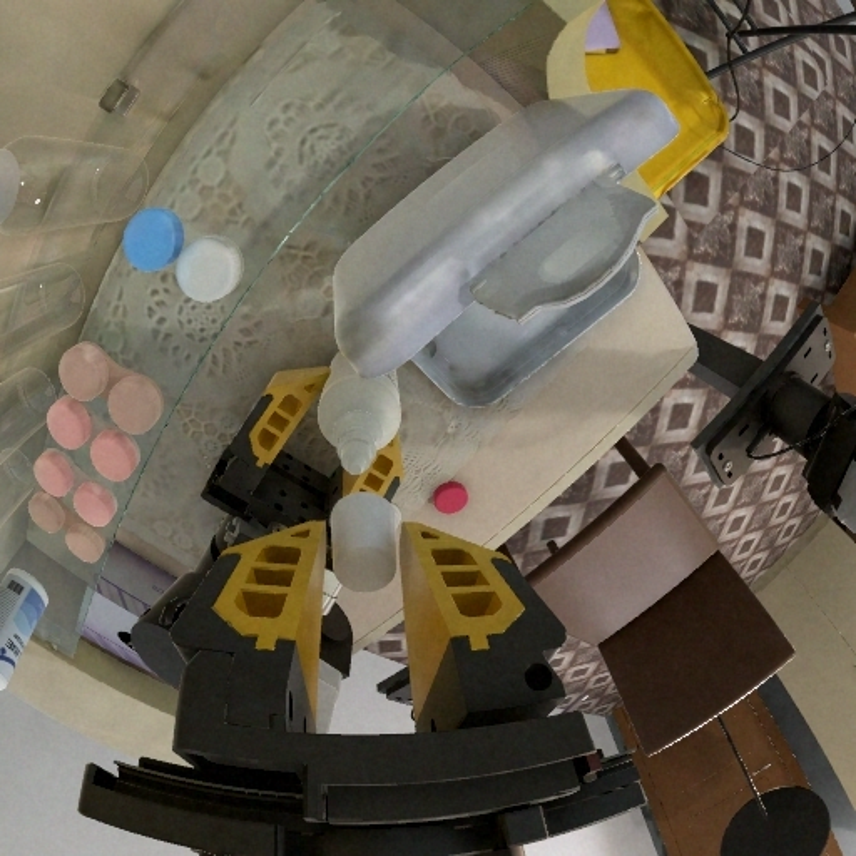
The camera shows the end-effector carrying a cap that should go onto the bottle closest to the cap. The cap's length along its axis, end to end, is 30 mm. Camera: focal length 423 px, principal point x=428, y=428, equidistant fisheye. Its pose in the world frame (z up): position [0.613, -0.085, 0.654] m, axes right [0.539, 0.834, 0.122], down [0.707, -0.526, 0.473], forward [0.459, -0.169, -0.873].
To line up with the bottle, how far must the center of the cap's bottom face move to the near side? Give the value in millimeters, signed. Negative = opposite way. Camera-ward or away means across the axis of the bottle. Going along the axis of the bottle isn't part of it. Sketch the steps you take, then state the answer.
Leading end at x=363, y=519, bottle at x=355, y=469
Gap along the axis ≈ 26.8 mm
Pushed straight on, it lands at x=363, y=478
Its miss has a component of 8.9 px to the far side
Scale that way ≈ 1.95 px/mm
Offset = 8.9 / 1.95 = 4.6 mm
So: 4.6
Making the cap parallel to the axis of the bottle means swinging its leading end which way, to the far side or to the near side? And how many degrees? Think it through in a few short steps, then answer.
Leading end at x=363, y=519
30 mm back along its center line: x=364, y=571
If it were straight, that would be at x=363, y=579
The difference has a component of 8.3 px to the near side
At about 2.06 px/mm, that's 8.3 / 2.06 = 4.0 mm
Its rear end leans asin(4.0 / 30) = 8° that way, so its leading end points to the far side
So: 8° to the near side
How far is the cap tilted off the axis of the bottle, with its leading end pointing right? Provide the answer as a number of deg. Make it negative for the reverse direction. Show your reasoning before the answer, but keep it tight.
Leading end at x=363, y=519
30 mm back along its center line: x=364, y=571
If it were straight, that would be at x=363, y=579
The difference has a component of 1.0 px right
At about 3.15 px/mm, that's 1.0 / 3.15 = 0.3 mm
Its rear end leans asin(0.3 / 30) = 1° that way, so its leading end points left
So: -1
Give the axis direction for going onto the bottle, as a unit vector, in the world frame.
[0.00, 0.00, -1.00]
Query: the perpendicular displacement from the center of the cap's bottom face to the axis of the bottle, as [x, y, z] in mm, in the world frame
[-5.8, 0.1, 0.0]
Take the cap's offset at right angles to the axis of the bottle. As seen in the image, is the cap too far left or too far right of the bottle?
Too far right
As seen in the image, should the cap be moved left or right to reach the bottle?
Left
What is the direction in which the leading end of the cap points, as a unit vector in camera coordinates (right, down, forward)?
[-0.15, -0.35, 0.92]
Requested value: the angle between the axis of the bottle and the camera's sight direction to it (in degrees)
34
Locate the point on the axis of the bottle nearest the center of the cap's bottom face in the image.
x=353, y=510
